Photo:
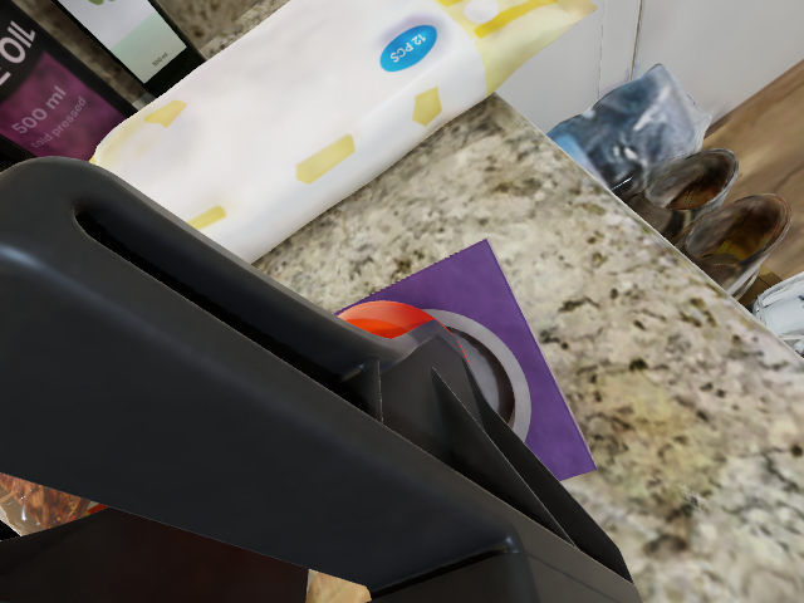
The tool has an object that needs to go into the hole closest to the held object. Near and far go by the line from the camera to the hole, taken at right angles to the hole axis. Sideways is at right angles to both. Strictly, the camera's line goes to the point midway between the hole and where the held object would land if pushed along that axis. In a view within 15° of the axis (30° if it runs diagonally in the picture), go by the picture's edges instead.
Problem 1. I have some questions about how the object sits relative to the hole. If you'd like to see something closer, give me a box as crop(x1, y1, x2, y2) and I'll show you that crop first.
crop(220, 140, 600, 520)
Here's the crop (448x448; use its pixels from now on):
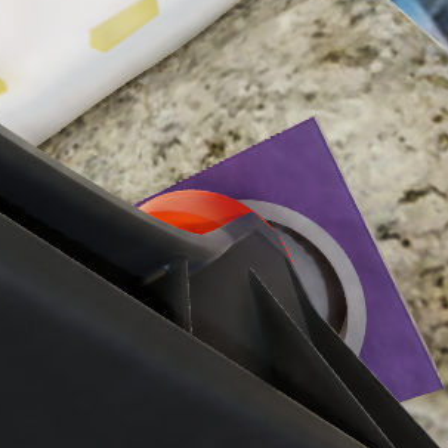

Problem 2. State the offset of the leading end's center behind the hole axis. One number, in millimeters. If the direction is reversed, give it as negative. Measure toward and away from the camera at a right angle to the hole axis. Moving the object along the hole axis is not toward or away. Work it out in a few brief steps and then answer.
Leading end at (199, 285), hole at (247, 312)
Gap along the axis ≈ 4.9 mm
Pushed straight in, it lands at (203, 279)
Its miss has a component of 6.2 px toward the viewer
Scale that way ≈ 3.11 px/mm
Offset = 6.2 / 3.11 = 2.0 mm
=> -2.0

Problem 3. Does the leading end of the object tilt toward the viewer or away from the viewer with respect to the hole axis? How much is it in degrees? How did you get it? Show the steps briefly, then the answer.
Leading end at (199, 285)
10 mm back along its center line: (189, 299)
If it were straight, that would be at (190, 297)
The difference has a component of 2.4 px away from the viewer
At about 3.36 px/mm, that's 2.4 / 3.36 = 0.7 mm
Its tail end leans asin(0.7 / 10) = 4° that way, so its leading end points toward the viewer
=> Toward, 4 deg

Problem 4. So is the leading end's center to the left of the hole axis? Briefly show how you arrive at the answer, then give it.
Leading end at (199, 285), hole at (247, 312)
Gap along the axis ≈ 4.9 mm
Pushed straight in, it lands at (203, 279)
Its miss has a component of 54.0 px to the left
Scale that way ≈ 3.37 px/mm
Offset = 54.0 / 3.37 = 16.0 mm
=> Yes

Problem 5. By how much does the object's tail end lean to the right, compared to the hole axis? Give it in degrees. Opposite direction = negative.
-1
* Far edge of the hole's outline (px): (204, 387)
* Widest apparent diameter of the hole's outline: 198 px
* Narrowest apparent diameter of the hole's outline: 180 px
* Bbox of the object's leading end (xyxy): [110, 189, 298, 373]
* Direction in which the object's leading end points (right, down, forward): [0.26, -0.23, 0.94]
